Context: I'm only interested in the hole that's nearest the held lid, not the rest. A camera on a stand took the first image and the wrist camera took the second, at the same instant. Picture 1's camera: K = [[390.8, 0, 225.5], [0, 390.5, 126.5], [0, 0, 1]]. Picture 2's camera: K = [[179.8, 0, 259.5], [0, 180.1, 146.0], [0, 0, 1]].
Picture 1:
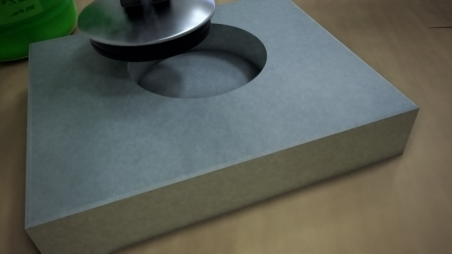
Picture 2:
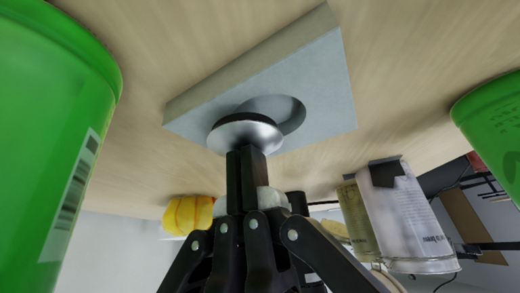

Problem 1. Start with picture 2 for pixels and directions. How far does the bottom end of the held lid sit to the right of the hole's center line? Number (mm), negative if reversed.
-17.3
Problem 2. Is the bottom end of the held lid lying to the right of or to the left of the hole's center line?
left
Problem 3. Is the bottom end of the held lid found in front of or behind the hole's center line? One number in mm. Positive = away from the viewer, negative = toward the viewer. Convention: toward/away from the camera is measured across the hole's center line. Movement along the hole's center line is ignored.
-1.8
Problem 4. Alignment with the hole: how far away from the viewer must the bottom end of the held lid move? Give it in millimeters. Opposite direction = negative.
1.8
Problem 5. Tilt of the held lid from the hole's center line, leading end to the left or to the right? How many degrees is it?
1° right
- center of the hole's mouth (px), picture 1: (197, 55)
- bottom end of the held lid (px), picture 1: (151, 30)
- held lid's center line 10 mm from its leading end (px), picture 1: (146, 5)
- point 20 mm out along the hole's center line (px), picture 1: (191, 7)
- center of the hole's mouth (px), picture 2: (268, 121)
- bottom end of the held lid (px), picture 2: (245, 133)
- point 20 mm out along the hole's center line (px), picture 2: (272, 145)
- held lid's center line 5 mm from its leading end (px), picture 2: (245, 139)
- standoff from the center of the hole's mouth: 9.5 mm
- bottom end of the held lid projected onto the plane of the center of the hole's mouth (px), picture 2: (244, 122)
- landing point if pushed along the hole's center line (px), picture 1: (155, 52)
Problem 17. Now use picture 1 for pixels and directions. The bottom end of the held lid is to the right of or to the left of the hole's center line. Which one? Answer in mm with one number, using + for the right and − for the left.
-15.9
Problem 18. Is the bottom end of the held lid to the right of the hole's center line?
no
